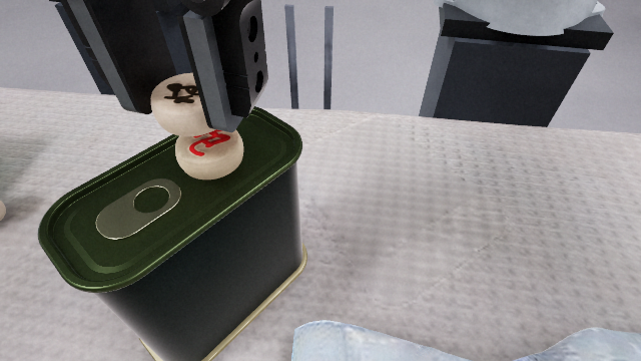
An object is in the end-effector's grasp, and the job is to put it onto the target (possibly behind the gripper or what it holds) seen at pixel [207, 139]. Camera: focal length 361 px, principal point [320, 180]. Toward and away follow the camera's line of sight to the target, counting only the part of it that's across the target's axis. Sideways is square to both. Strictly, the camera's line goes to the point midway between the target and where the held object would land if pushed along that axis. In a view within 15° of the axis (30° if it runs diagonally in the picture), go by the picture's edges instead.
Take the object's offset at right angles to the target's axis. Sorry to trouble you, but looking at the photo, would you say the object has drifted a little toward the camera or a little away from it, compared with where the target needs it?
toward
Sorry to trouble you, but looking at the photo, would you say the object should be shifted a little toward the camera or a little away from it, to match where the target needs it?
away
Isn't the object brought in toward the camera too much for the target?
Yes
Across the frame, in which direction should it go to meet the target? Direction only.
right
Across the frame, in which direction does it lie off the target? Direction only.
left
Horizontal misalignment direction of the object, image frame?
left
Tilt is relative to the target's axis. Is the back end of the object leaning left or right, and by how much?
Right, 2°
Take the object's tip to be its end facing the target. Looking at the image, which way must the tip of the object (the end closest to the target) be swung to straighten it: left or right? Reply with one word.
right
